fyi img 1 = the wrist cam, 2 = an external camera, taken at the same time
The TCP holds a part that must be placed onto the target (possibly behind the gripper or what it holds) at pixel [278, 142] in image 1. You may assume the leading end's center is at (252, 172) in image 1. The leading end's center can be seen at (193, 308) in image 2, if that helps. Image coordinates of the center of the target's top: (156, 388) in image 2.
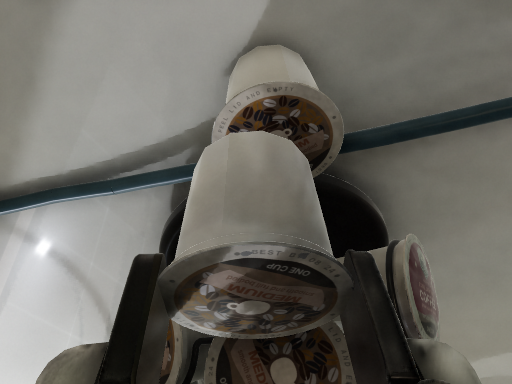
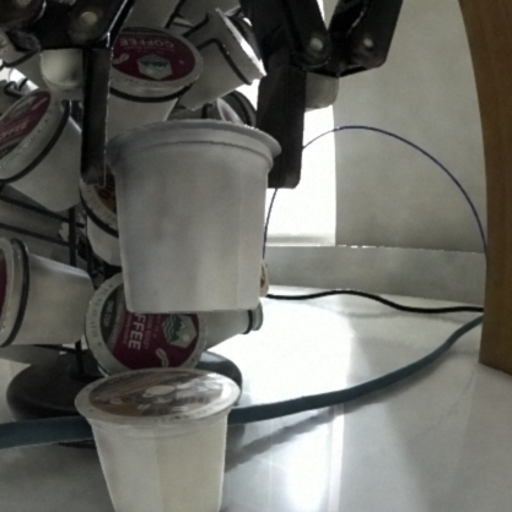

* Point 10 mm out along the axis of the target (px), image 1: (280, 159)
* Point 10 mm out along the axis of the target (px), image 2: (154, 356)
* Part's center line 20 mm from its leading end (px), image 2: (191, 237)
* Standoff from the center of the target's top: 24.4 mm
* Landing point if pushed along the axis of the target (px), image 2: (196, 391)
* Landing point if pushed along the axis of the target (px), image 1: (249, 128)

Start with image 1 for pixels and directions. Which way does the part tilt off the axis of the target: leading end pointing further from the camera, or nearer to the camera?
Nearer

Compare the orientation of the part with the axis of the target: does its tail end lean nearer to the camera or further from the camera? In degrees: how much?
4° further

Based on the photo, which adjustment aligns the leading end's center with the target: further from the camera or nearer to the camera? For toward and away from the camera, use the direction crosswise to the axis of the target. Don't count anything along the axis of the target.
Further

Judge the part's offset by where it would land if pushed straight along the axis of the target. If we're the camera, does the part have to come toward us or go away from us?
away from us
